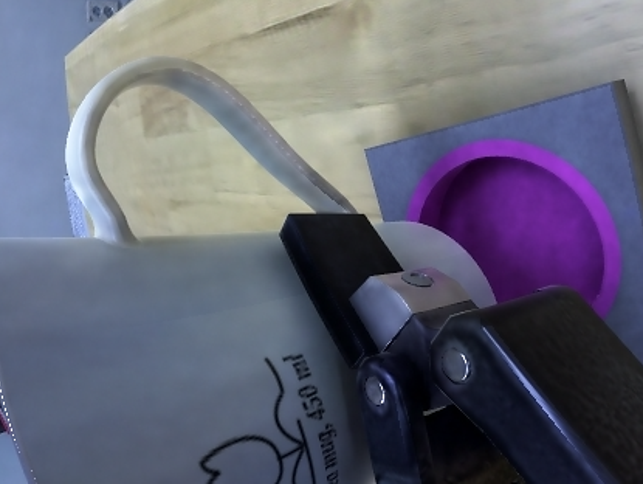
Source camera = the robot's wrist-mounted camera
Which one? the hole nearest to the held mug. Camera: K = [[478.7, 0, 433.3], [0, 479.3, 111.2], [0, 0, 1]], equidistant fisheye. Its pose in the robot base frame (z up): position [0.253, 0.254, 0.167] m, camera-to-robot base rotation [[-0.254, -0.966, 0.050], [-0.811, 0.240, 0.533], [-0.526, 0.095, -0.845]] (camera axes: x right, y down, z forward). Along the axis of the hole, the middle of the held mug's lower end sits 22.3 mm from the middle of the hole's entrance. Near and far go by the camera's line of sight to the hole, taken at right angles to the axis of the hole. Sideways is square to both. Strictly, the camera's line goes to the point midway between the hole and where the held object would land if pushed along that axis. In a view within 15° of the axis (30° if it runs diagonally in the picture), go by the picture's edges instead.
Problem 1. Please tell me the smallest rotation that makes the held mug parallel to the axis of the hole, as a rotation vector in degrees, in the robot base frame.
[2, -9, 0]
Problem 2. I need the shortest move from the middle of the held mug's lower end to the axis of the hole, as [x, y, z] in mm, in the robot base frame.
[11.9, -26.0, 0.0]
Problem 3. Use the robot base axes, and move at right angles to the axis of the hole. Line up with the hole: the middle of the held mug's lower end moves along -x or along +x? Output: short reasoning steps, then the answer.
Move down in the image ≈ 2.8 mm, along [-0.86, -0.50, 0.00]
Move farther from the camera ≈ -28.5 mm, along [-0.50, 0.86, 0.00]
x: 2.8 × -0.86 + -28.5 × -0.5 = 11.8 mm
Answer: +x
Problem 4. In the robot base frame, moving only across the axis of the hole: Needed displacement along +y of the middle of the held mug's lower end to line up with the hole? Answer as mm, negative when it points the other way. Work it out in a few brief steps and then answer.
Move down in the image ≈ 2.8 mm, along [-0.86, -0.50, 0.00]
Move farther from the camera ≈ -28.5 mm, along [-0.50, 0.86, 0.00]
y: 2.8 × -0.5 + -28.5 × 0.86 = -25.9 mm
Answer: -25.9
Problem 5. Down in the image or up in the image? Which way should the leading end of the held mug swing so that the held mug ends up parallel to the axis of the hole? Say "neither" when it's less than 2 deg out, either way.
up
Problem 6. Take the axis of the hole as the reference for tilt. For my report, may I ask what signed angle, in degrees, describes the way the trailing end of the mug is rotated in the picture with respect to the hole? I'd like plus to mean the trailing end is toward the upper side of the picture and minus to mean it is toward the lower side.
+9°
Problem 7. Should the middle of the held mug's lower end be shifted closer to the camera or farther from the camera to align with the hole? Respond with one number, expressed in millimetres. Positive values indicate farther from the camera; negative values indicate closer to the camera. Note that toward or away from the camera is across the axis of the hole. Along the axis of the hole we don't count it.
-28.5
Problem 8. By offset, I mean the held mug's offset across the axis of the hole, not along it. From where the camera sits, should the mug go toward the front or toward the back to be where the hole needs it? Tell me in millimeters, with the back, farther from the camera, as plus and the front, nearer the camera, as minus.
-28.5 mm
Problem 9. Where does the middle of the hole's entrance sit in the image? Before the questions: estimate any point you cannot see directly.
(503, 257)
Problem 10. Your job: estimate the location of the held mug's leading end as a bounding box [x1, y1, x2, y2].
[349, 221, 503, 402]
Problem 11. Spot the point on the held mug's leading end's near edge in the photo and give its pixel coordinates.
(481, 265)
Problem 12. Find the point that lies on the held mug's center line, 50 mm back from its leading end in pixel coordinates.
(303, 363)
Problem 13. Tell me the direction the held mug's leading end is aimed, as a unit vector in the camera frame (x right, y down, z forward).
[0.59, 0.04, 0.80]
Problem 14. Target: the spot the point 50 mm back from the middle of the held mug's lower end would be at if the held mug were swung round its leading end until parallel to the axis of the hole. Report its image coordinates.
(316, 388)
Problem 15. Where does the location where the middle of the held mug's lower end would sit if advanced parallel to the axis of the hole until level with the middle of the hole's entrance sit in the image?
(449, 291)
